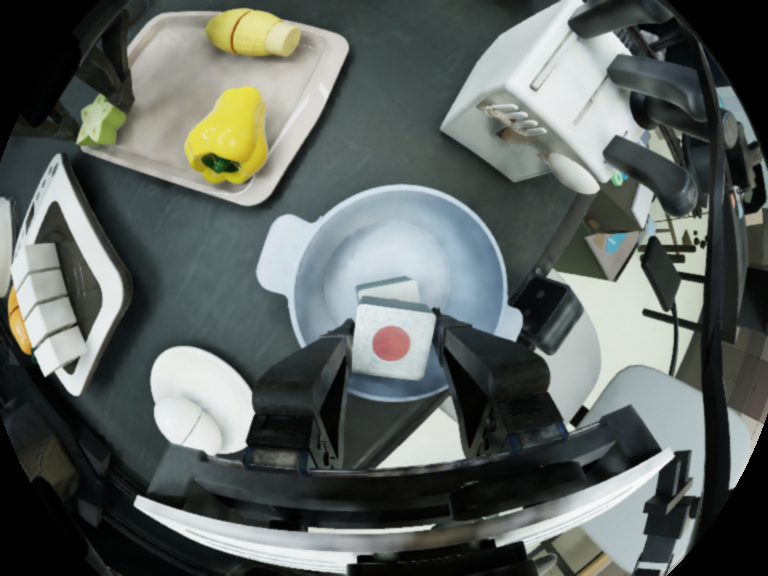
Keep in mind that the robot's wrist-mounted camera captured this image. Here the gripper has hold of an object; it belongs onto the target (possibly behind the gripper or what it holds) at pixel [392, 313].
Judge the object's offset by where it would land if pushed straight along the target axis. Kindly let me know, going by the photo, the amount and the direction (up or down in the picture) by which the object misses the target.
Down, 5.4 mm
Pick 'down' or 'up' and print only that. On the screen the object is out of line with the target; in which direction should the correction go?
up
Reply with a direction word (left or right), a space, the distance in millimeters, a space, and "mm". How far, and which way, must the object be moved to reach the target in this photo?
right 4.6 mm
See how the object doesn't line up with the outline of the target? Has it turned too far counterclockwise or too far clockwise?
clockwise
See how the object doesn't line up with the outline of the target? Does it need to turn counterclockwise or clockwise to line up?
counterclockwise
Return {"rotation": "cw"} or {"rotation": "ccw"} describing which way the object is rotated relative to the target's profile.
{"rotation": "cw"}
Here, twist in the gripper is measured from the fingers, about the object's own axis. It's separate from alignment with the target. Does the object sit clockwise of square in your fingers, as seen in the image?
Yes
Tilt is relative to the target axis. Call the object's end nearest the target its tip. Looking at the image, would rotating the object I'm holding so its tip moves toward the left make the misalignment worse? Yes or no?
No
